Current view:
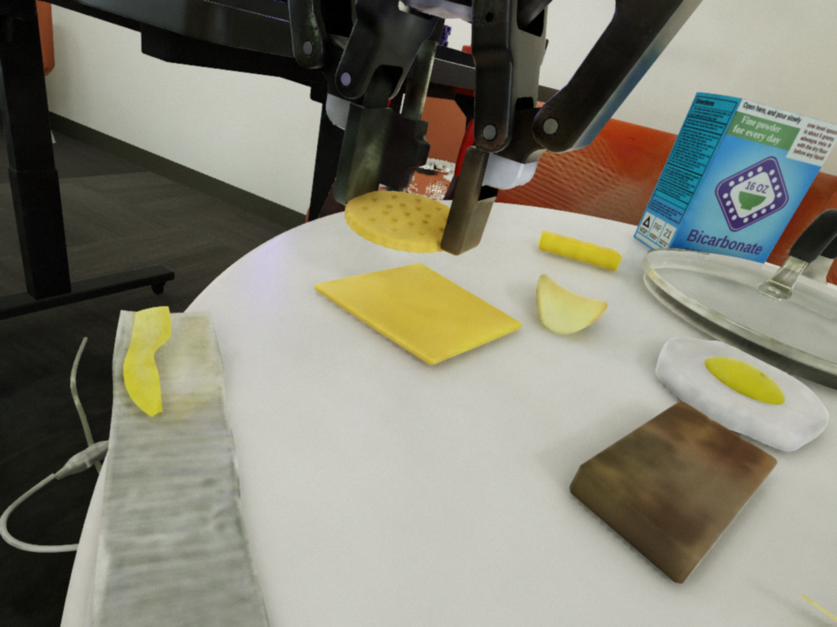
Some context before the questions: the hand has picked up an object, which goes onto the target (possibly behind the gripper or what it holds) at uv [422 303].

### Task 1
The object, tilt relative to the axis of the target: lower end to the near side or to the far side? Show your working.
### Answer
Lower end at [404, 224]
10 mm back along its center line: [409, 200]
If it were straight, that would be at [410, 199]
The difference has a component of 0.8 px to the near side
At about 0.66 px/mm, that's 0.8 / 0.66 = 1.2 mm
Its rear end leans asin(1.2 / 10) = 7° that way, so its lower end points to the far side
Answer: far side
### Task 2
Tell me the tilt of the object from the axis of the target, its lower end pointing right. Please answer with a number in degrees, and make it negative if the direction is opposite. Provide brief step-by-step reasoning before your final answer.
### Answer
Lower end at [404, 224]
10 mm back along its center line: [409, 200]
If it were straight, that would be at [410, 199]
The difference has a component of 0.8 px left
At about 2.6 px/mm, that's 0.8 / 2.6 = 0.3 mm
Its rear end leans asin(0.3 / 10) = 2° that way, so its lower end points right
Answer: +2
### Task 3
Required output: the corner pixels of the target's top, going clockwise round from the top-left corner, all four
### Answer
[313, 282], [417, 262], [525, 323], [429, 364]
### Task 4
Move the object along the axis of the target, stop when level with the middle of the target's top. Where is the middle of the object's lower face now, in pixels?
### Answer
[389, 293]
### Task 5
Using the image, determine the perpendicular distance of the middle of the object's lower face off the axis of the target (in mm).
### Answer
14.8
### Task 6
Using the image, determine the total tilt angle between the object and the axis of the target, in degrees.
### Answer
8
